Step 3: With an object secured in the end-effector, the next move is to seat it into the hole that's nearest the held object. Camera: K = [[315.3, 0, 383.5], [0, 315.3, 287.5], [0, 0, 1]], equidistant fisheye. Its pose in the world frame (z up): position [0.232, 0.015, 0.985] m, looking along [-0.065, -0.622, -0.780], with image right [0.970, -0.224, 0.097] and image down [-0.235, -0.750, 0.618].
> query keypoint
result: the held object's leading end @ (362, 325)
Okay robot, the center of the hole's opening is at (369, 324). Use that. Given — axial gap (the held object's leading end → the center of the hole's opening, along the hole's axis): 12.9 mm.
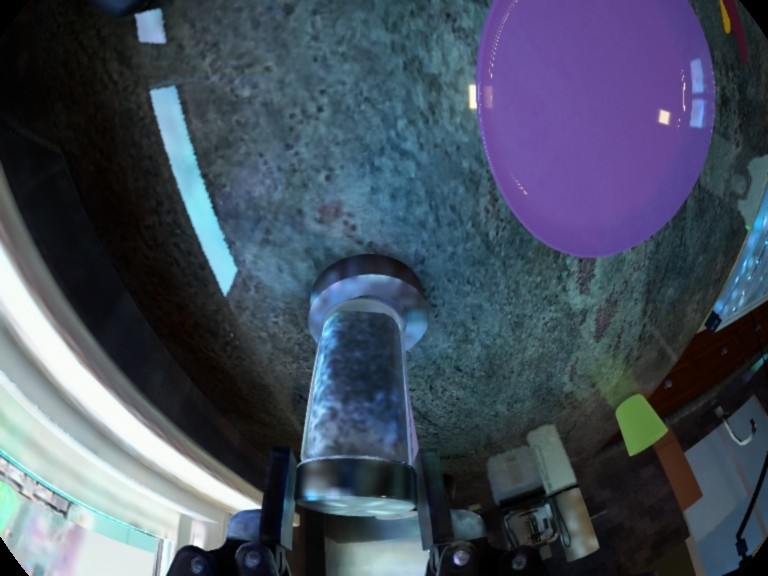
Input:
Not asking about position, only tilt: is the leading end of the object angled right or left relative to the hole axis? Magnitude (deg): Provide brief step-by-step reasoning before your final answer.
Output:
Leading end at (362, 325)
50 mm back along its center line: (358, 411)
If it were straight, that would be at (368, 409)
The difference has a component of 10.0 px left
At about 2.39 px/mm, that's 10.0 / 2.39 = 4.2 mm
Its tail end leans asin(4.2 / 50) = 5° that way, so its leading end points right
=> right, 5°
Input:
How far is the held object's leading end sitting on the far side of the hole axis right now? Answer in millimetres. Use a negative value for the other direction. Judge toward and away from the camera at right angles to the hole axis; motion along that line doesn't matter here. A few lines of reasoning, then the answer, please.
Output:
Leading end at (362, 325), hole at (369, 324)
Gap along the axis ≈ 12.9 mm
Pushed straight in, it lands at (361, 309)
Its miss has a component of 16.2 px towards the camera
Scale that way ≈ 1.28 px/mm
Offset = 16.2 / 1.28 = 12.7 mm
=> -12.7
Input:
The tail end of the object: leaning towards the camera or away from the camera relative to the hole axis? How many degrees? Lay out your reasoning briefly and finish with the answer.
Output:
If it were straight, the object would be seen about 45° from end-on
It's seen about 47° from end-on
Its tail end leans 47 - 45 = 2° away from the camera, so its leading end points towards the camera
=> away, 2°
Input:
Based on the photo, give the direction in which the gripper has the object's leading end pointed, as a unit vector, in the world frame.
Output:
[0.09, 0.01, -1.00]
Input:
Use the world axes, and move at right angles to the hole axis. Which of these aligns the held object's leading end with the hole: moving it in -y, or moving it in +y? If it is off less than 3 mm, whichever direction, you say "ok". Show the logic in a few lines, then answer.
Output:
Move right ≈ 3.9 mm, along [0.98, -0.21, 0.00]
Move away from the camera ≈ 12.7 mm, along [-0.21, -0.98, 0.00]
y: 3.9 × -0.21 + 12.7 × -0.98 = -13.3 mm
=> -y
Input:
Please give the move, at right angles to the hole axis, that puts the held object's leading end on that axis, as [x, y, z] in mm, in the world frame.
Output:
[1.2, -13.2, 0.0]
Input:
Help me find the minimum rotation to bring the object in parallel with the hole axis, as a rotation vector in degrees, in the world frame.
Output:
[0, 5, 0]
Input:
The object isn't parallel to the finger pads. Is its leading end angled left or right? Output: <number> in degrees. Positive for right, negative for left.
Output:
3
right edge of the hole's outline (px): (407, 321)
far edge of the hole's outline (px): (371, 349)
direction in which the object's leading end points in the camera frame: [-0.01, -0.64, 0.77]
